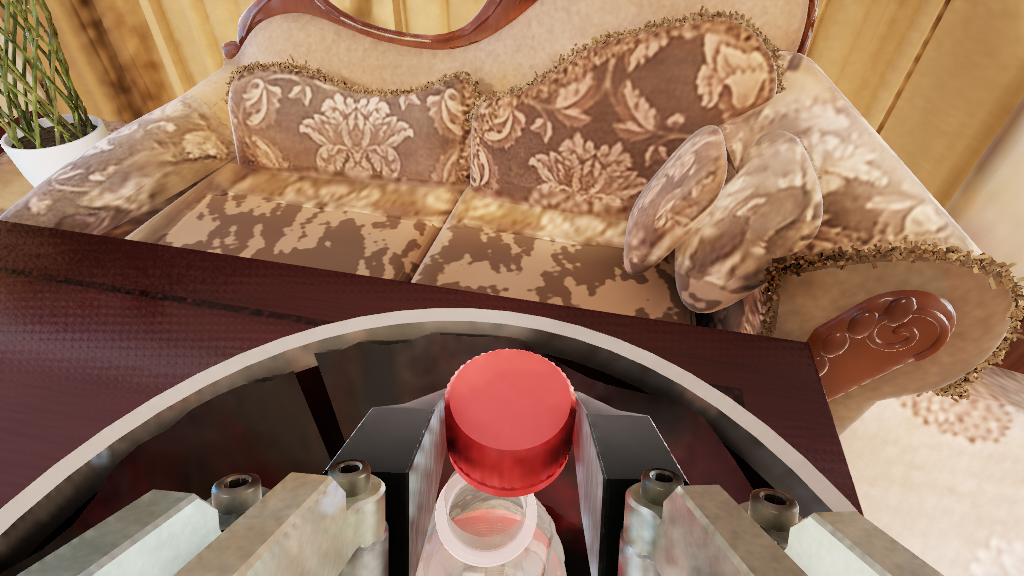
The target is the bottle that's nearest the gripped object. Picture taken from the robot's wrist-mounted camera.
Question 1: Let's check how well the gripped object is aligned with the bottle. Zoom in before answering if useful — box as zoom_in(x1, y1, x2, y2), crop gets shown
zoom_in(360, 236, 700, 576)
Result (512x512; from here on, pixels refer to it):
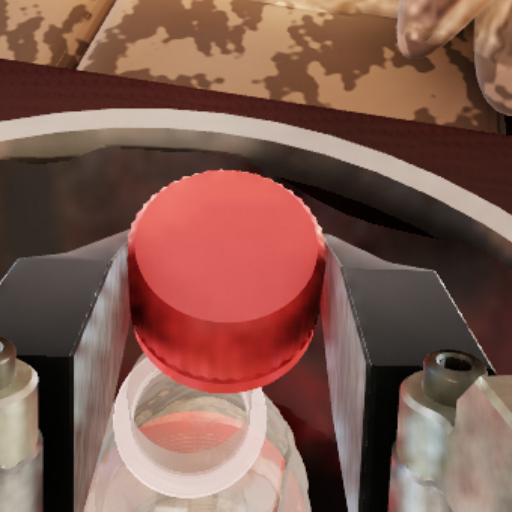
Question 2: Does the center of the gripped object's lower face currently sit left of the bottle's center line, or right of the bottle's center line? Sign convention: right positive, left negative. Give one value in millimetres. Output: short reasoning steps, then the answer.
Bottom at (223, 303), bottle at (190, 413)
Gap along the axis ≈ 49.2 mm
Pushed straight on, it lands at (219, 433)
Its miss has a component of 29.2 px right
Scale that way ≈ 4.78 px/mm
Offset = 29.2 / 4.78 = 6.1 mm
=> 6.1
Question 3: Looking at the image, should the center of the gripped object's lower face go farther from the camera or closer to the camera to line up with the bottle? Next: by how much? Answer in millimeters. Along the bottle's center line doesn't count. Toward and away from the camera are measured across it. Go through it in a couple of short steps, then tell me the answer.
Bottom at (223, 303), bottle at (190, 413)
Gap along the axis ≈ 49.2 mm
Pushed straight on, it lands at (219, 433)
Its miss has a component of 20.4 px closer to the camera
Scale that way ≈ 4.79 px/mm
Offset = 20.4 / 4.79 = 4.3 mm
=> farther, 4.3 mm
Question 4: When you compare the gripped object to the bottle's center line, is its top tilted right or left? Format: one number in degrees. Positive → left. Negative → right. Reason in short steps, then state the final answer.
Bottom at (223, 303)
10 mm back along its center line: (225, 268)
If it were straight, that would be at (225, 268)
The difference has a component of 0.3 px right
At about 6.42 px/mm, that's 0.3 / 6.42 = 0.0 mm
Its top leans asin(0.0 / 10) = 0° that way
=> 0
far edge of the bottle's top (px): (191, 341)
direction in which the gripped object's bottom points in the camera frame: [-0.03, 0.74, 0.67]
